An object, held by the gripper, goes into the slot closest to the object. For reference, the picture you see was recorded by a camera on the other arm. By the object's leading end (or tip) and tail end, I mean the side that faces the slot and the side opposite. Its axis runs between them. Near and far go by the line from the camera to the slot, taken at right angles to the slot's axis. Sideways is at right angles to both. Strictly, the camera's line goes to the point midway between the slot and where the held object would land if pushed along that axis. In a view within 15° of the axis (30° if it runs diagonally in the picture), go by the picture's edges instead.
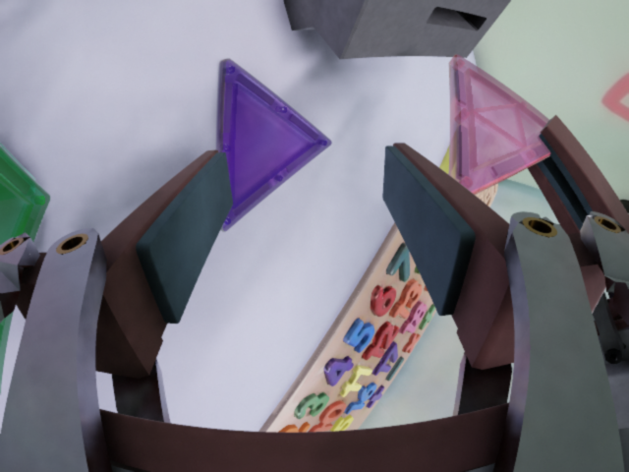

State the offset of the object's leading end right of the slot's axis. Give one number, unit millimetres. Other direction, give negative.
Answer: -14.6
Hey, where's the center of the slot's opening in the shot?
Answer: [459, 19]
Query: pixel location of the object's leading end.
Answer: [452, 58]
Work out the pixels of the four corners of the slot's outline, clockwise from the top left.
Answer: [435, 6], [487, 18], [477, 31], [425, 23]
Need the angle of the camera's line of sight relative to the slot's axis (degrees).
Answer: 60
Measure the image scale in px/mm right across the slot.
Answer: 2.0
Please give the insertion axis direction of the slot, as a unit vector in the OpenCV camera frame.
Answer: [-0.44, -0.87, 0.21]
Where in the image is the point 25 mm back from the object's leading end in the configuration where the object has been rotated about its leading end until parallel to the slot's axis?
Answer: [490, 104]
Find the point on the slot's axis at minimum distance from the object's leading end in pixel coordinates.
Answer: [483, 44]
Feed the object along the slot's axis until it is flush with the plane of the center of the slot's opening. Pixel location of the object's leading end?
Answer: [428, 32]
